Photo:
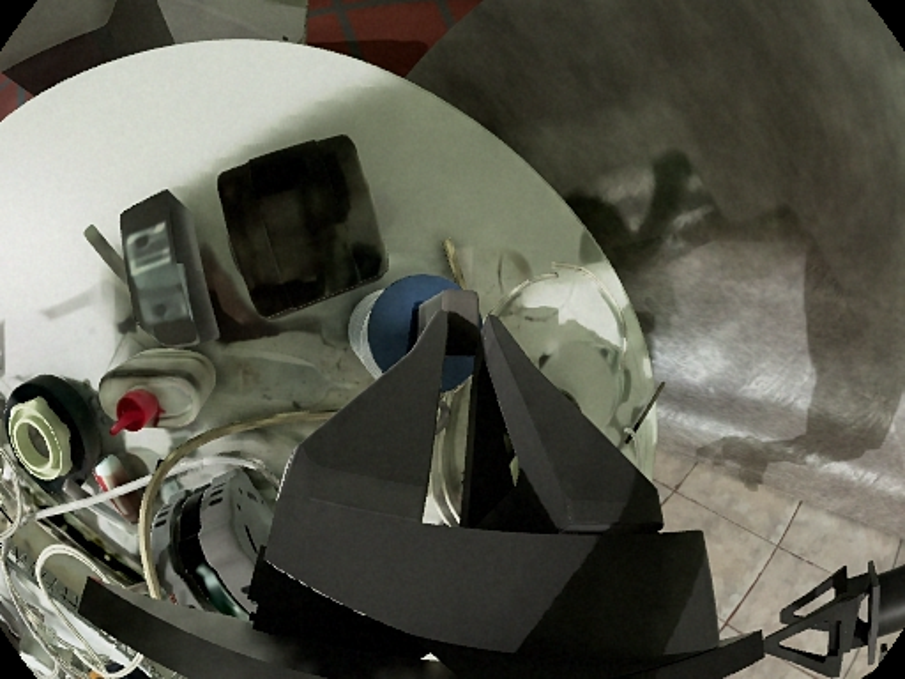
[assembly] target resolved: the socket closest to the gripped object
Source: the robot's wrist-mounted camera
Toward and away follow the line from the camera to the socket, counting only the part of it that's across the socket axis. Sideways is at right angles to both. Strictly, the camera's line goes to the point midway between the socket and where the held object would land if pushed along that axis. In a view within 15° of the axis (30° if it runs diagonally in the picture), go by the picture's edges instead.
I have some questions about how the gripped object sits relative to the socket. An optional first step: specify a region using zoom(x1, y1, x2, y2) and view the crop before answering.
zoom(340, 240, 520, 420)
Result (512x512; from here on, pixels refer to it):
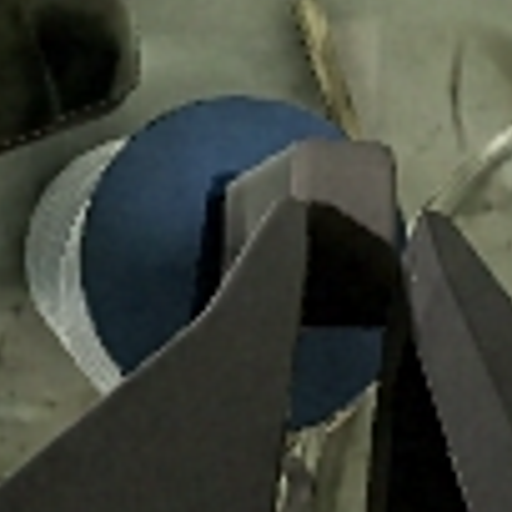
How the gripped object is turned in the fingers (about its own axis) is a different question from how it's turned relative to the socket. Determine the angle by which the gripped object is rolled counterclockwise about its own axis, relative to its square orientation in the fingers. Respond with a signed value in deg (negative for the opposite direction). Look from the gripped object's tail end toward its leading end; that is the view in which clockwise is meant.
11
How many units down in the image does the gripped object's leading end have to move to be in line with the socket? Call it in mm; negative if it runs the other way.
0
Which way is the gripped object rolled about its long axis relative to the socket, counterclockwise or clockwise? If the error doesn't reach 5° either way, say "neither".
Counterclockwise
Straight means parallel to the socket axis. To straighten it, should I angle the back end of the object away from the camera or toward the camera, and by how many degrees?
Away from the camera, 4 degrees
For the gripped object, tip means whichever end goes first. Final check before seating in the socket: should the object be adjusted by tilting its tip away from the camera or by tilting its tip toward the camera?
It should be adjusted by tilting its tip 4° toward the camera.
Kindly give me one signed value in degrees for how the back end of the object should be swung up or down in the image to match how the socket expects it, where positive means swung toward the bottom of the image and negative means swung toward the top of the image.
-4°
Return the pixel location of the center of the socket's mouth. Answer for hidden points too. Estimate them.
[254, 261]
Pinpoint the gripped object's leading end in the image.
[265, 254]
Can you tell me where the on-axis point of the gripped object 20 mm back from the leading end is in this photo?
[305, 243]
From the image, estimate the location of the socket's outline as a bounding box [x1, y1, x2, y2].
[187, 167, 318, 356]
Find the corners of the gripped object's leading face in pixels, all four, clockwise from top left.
[223, 178], [307, 182], [306, 329], [221, 328]
